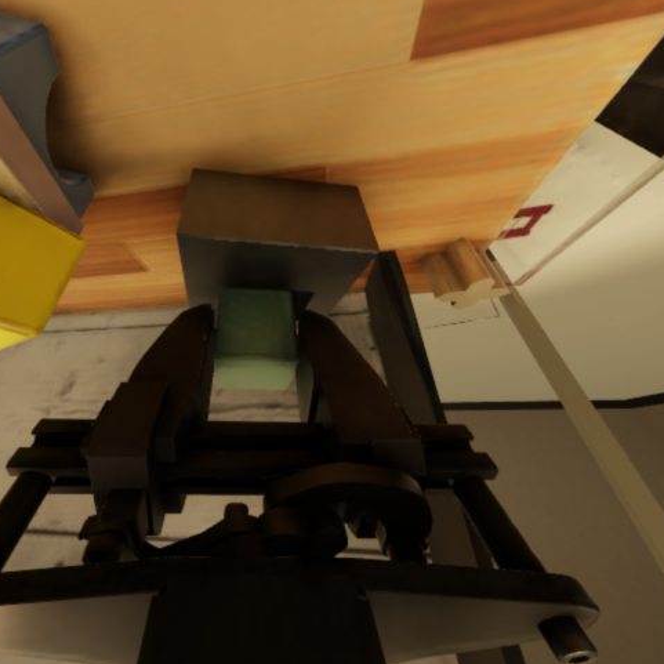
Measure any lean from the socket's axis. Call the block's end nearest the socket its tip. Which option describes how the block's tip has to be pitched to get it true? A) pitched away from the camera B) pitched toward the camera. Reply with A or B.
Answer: B
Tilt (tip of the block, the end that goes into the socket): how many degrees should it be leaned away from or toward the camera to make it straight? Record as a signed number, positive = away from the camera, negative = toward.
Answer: -8.6°
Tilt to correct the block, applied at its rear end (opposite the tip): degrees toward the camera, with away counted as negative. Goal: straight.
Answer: -8.6°
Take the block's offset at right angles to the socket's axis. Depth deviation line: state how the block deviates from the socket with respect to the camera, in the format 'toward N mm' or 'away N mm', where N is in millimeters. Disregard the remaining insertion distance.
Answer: toward 3.4 mm
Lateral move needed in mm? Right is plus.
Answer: 8.4 mm
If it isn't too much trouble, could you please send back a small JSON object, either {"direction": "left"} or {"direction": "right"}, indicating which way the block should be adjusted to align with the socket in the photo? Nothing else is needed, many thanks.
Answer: {"direction": "right"}
